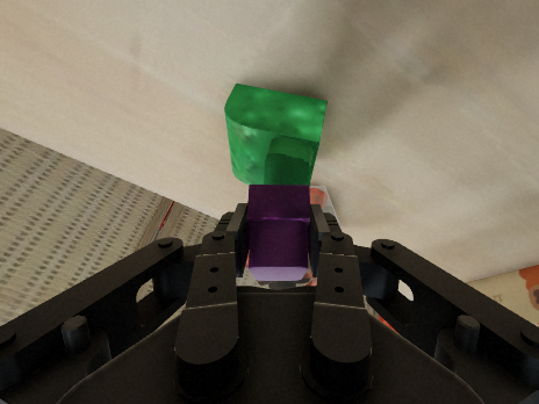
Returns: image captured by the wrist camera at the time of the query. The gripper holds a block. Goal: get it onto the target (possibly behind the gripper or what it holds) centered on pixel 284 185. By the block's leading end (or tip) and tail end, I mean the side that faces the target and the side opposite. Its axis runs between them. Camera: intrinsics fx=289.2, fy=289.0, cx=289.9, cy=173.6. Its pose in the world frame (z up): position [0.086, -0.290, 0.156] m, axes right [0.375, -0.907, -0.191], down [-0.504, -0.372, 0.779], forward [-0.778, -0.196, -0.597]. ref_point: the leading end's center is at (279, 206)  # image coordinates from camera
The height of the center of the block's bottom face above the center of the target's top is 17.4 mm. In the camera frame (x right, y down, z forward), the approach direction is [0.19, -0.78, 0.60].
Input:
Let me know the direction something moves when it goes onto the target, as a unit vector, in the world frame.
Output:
[0.00, 0.00, -1.00]
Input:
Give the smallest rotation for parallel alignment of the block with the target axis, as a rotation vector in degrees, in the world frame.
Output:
[-15, 6, 0]
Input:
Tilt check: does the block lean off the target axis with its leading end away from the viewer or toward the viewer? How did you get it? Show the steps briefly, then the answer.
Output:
If it were straight, the block would be seen about 60° from end-on
It's seen about 70° from end-on
Its tail end leans 70 - 60 = 10° away from the viewer, so its leading end points toward the viewer
=> Toward
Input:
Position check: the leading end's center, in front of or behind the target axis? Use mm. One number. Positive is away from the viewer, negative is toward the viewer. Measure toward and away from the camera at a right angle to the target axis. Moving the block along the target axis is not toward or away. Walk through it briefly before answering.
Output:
Leading end at (279, 206), target at (284, 185)
Gap along the axis ≈ 17.4 mm
Pushed straight on, it lands at (285, 182)
Its miss has a component of 2.4 px toward the viewer
Scale that way ≈ 0.89 px/mm
Offset = 2.4 / 0.89 = 2.7 mm
=> -2.7
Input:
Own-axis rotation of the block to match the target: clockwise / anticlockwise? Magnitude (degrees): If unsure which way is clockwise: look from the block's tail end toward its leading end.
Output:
1° clockwise
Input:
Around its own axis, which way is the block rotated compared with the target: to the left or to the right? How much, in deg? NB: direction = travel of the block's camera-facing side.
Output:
1° left
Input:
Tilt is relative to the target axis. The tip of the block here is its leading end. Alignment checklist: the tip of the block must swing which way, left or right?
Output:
right
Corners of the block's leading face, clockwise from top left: (248, 184), (309, 184), (300, 221), (256, 221)
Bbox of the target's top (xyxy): [263, 154, 309, 209]
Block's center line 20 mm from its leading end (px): (278, 239)
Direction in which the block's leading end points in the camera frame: [-0.01, -0.90, 0.44]
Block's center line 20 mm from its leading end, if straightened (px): (271, 236)
